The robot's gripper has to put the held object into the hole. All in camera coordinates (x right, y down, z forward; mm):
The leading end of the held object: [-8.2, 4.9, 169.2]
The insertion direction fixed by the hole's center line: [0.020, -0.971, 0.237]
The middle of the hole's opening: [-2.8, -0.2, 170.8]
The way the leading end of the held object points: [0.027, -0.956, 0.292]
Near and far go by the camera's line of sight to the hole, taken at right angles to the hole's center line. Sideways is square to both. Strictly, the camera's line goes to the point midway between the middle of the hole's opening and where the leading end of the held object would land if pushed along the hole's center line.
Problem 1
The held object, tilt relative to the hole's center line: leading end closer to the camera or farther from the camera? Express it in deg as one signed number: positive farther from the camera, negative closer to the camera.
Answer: 3.2

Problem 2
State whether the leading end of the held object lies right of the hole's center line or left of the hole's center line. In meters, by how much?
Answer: Left, 0.005 m

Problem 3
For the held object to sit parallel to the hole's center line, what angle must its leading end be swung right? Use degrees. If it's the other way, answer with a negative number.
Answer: -0.5

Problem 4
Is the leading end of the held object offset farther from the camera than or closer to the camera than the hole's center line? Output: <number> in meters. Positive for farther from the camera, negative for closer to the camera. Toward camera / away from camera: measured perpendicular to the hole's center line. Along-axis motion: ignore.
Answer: 0.000
